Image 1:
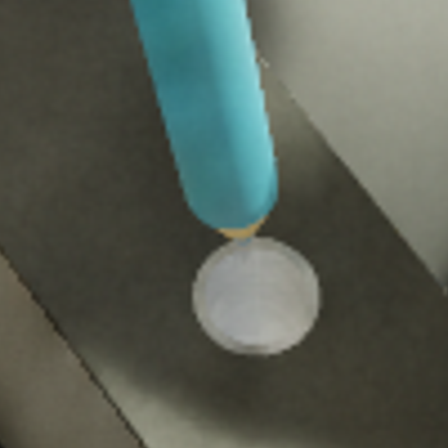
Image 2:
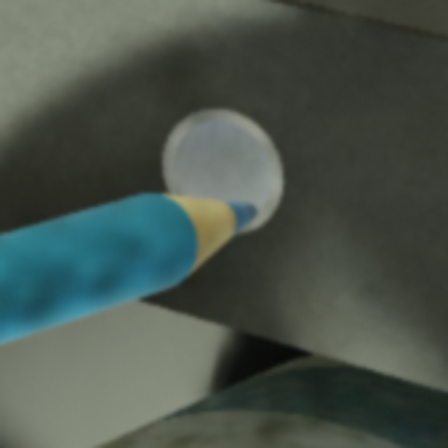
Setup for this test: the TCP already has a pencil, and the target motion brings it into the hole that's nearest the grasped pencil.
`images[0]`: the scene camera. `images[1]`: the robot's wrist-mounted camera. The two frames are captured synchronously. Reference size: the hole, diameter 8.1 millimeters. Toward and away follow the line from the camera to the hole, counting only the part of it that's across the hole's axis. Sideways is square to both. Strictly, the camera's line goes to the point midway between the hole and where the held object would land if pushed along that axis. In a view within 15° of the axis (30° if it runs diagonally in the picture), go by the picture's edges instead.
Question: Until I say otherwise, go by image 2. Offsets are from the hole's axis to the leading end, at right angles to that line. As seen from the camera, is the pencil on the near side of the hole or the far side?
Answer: near
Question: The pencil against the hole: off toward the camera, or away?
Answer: toward the camera
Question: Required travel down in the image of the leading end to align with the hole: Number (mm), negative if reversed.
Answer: -3.7
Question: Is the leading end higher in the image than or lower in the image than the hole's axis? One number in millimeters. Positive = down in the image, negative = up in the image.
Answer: 3.7
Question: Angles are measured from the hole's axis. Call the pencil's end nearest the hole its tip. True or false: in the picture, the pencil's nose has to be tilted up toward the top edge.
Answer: True
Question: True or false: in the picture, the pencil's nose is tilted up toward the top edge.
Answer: False
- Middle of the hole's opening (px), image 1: (256, 296)
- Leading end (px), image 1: (243, 238)
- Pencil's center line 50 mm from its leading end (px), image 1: (194, 29)
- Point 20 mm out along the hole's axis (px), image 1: (257, 193)
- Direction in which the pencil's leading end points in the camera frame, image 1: [0.16, 0.35, 0.93]
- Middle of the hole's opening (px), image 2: (222, 172)
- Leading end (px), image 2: (251, 211)
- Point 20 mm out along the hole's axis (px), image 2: (97, 248)
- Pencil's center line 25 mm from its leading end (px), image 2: (78, 264)
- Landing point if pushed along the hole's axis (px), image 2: (265, 202)
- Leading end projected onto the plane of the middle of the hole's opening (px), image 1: (243, 250)
